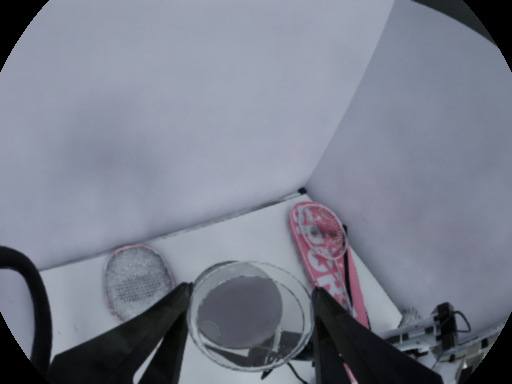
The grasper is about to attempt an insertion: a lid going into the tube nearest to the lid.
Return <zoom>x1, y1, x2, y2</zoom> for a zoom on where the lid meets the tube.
<zoom>190, 174, 400, 384</zoom>
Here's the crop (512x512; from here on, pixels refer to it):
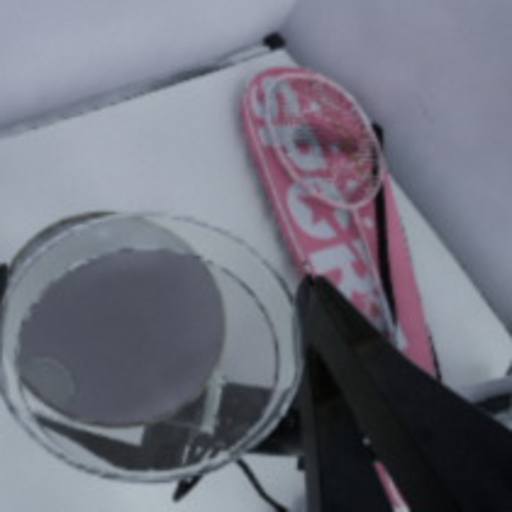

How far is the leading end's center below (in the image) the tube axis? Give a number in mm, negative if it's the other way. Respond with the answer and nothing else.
+13.3

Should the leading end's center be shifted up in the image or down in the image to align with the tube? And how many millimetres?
up, 13.3 mm

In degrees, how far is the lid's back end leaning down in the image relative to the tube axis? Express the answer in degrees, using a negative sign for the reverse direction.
-12

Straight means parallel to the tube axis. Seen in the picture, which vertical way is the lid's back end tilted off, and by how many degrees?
Up, 12°
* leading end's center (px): (147, 352)
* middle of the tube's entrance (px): (116, 315)
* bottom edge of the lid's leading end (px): (146, 478)
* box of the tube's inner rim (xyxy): [2, 215, 222, 423]
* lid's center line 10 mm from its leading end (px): (147, 336)
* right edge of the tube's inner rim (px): (223, 320)
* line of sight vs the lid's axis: 21 deg
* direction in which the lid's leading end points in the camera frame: [-0.03, 0.85, 0.53]
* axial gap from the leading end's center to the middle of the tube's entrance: 19.5 mm
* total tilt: 19 deg
